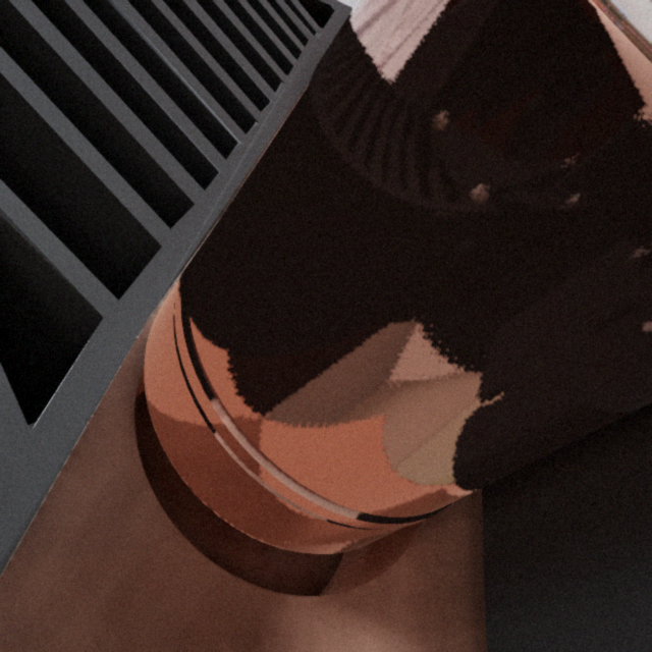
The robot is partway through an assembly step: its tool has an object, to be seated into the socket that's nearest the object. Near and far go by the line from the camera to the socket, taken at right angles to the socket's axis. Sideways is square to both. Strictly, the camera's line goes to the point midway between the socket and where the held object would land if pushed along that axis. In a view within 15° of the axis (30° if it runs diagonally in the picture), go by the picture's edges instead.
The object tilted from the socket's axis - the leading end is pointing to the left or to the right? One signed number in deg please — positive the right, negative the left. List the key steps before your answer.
Leading end at [293, 397]
50 mm back along its center line: [601, 118]
If it were straight, that would be at [568, 103]
The difference has a component of 33.7 px to the right
At about 12.53 px/mm, that's 33.7 / 12.53 = 2.7 mm
Its back end leans asin(2.7 / 50) = 3° that way, so its leading end points to the left
Answer: -3
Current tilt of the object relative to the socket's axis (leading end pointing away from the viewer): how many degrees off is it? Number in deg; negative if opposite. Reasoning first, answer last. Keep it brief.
If it were straight, the object would be seen about 38° from end-on
It's seen about 43° from end-on
Its back end leans 43 - 38 = 5° away from the viewer, so its leading end points toward the viewer
Answer: -5
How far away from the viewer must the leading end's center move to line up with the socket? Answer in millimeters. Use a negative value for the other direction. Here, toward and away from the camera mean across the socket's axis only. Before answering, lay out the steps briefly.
Leading end at [293, 397], socket at [298, 423]
Gap along the axis ≈ 2.9 mm
Pushed straight in, it lands at [284, 406]
Its miss has a component of 2.3 px away from the viewer
Scale that way ≈ 5.73 px/mm
Offset = 2.3 / 5.73 = 0.4 mm
Answer: -0.4
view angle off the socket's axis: 37°
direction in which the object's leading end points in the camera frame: [-0.54, 0.54, 0.64]
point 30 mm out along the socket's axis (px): [423, 301]
